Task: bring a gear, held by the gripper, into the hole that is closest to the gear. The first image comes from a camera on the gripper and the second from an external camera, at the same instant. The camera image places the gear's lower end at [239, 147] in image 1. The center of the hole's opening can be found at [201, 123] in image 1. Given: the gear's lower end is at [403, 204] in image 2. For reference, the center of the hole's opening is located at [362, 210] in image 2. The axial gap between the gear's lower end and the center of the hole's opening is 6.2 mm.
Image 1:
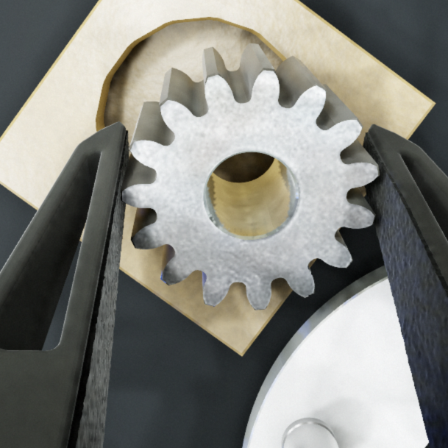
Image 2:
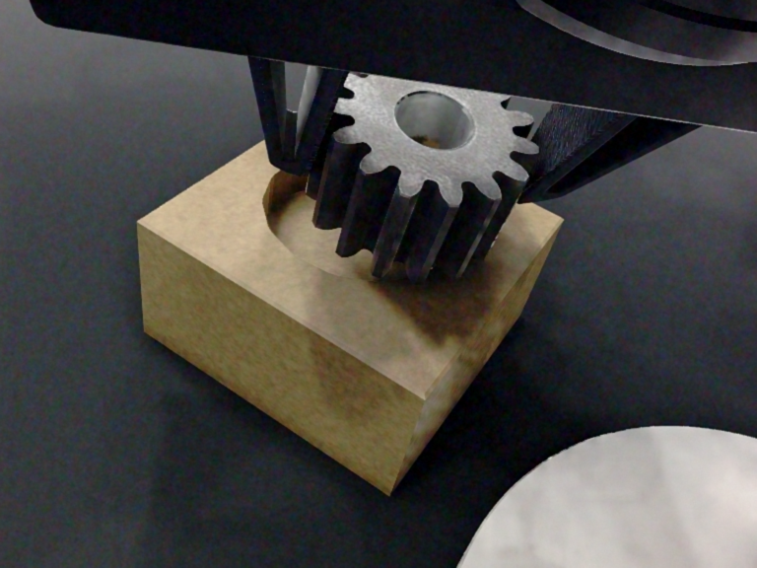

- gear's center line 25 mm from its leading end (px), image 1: [250, 196]
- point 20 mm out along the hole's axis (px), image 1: [200, 135]
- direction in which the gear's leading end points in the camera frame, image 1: [-0.03, -0.25, 0.97]
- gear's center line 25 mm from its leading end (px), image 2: [434, 119]
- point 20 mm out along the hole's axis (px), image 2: [378, 135]
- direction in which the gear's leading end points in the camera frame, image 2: [-0.21, 0.55, 0.81]
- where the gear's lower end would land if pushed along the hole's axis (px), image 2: [397, 225]
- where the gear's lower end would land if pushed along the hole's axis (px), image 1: [238, 143]

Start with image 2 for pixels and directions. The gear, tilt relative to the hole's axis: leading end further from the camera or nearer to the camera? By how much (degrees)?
further, 10 degrees

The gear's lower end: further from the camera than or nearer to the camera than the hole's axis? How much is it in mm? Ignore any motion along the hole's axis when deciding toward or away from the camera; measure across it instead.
nearer, 2.4 mm

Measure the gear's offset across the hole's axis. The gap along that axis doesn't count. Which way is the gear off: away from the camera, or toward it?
toward

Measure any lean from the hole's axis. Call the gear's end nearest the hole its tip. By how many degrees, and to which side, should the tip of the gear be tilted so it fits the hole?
4° to the right

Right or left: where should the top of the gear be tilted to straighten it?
left

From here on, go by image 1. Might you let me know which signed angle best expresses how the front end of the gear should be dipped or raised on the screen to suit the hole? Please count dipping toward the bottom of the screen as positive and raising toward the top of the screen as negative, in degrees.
+10°

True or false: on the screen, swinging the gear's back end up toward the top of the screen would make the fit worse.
False

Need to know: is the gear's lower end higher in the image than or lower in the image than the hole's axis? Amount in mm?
lower, 4.2 mm

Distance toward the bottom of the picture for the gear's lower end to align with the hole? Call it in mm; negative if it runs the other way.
-4.2
